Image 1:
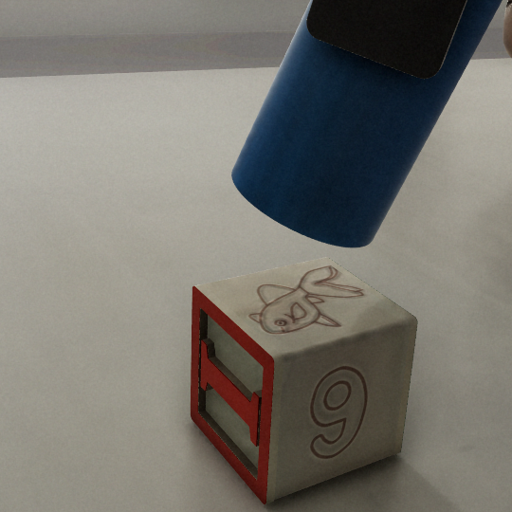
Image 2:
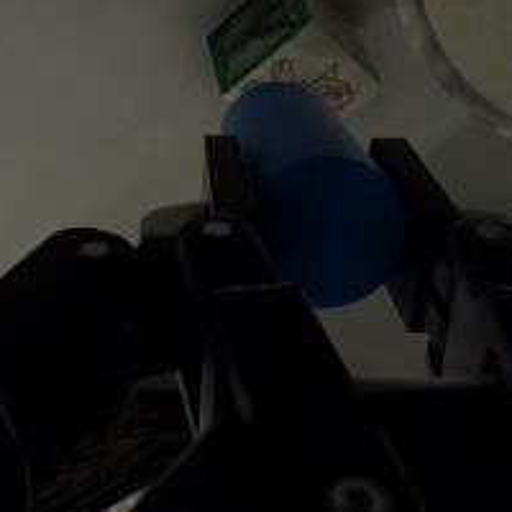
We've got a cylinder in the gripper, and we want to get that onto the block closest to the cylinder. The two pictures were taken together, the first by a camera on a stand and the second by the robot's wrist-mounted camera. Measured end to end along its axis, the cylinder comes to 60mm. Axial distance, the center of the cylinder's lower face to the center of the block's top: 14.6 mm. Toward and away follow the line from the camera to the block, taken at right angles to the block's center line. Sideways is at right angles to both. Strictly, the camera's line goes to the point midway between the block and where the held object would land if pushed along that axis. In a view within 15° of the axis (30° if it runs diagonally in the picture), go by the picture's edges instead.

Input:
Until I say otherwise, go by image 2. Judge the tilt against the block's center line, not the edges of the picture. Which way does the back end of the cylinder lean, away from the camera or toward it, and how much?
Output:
Toward the camera, 21 degrees.

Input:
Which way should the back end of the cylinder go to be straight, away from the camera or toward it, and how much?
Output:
Away from the camera, 21 degrees.

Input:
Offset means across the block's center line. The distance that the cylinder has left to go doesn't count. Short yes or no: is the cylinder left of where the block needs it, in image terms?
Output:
Yes

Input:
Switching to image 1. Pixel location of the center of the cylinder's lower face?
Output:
x=302, y=205

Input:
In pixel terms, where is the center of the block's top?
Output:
x=302, y=300

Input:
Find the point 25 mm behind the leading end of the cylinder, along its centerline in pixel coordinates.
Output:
x=362, y=85

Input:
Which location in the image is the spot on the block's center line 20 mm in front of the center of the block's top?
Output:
x=310, y=197

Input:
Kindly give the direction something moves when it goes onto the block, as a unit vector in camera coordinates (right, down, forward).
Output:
[-0.07, 0.92, 0.38]

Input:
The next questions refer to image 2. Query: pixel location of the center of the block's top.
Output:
x=304, y=92

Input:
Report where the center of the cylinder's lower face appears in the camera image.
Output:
x=278, y=139

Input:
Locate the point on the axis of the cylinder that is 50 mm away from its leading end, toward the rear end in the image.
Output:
x=314, y=214

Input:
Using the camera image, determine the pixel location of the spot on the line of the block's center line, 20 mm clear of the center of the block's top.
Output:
x=323, y=140

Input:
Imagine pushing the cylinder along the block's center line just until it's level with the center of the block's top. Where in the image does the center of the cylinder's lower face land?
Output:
x=266, y=104

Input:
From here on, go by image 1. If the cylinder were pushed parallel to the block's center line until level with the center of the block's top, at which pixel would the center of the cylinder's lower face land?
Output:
x=297, y=276

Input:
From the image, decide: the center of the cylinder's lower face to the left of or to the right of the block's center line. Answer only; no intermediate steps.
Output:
Left

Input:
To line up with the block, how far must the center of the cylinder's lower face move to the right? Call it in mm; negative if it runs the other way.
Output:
1

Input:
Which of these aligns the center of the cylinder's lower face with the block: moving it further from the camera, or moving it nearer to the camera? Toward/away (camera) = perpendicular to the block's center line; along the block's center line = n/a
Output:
Nearer

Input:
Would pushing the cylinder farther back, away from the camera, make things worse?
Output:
Yes
